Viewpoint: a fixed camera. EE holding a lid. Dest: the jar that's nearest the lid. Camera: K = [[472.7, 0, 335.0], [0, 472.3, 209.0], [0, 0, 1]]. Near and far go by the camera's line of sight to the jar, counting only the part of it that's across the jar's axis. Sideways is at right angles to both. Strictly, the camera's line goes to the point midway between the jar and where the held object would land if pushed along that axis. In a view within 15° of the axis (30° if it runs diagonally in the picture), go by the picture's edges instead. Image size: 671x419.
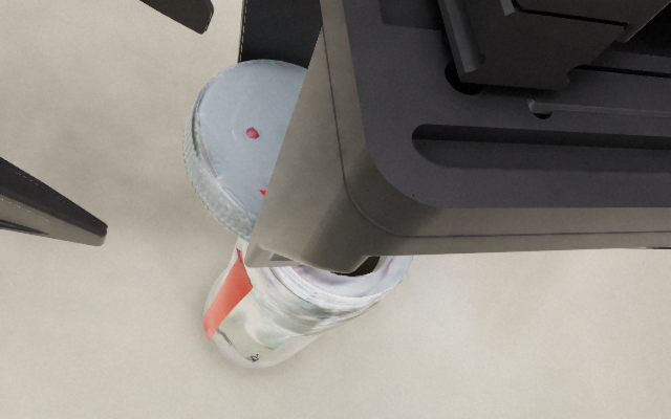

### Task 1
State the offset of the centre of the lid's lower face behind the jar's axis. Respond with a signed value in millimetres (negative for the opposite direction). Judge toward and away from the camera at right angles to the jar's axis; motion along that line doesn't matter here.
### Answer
0
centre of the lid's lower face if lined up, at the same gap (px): [352, 212]
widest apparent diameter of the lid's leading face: 202 px
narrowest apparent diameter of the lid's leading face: 157 px
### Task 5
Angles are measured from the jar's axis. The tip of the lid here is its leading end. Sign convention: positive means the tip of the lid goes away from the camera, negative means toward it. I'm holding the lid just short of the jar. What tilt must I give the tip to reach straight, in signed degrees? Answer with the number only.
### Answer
5
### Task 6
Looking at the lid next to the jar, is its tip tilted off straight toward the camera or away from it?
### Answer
Its tip is tilted off toward the camera.
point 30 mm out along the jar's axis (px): [396, 166]
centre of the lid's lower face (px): [283, 162]
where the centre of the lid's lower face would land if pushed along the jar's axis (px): [278, 171]
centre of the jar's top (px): [345, 220]
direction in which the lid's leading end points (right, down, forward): [-0.47, 0.41, 0.78]
